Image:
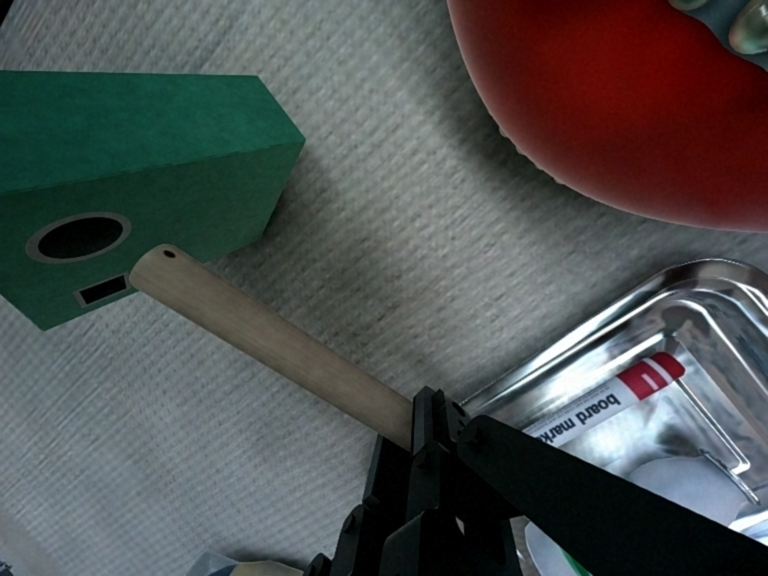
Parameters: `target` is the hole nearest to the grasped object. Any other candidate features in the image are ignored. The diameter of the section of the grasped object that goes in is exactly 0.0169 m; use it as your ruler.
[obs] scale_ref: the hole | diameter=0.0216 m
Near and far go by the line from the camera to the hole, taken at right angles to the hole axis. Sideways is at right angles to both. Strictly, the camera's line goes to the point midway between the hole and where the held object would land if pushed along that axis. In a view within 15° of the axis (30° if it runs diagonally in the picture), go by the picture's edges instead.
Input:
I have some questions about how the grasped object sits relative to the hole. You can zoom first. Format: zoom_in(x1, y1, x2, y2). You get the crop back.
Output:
zoom_in(0, 60, 400, 460)
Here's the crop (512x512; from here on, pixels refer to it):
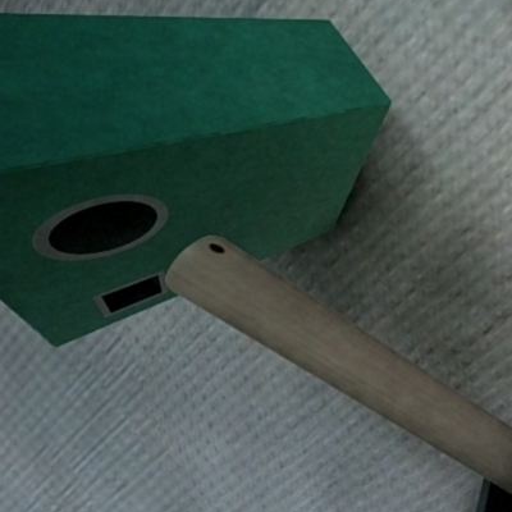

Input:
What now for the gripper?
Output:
Swing the grasped object's tail end 19 deg left, pivoting on its leading end. Shift the grasped object 9.6 mm left and 10.4 mm to the far side. Then guide it straight in.
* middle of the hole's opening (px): (107, 228)
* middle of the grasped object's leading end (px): (190, 258)
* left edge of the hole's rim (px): (53, 248)
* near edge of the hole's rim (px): (87, 207)
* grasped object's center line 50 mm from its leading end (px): (363, 366)
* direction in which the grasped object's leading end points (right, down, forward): [-0.77, -0.59, -0.24]
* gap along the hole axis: 20.6 mm
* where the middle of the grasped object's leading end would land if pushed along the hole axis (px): (136, 192)
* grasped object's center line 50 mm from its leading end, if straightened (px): (317, 414)
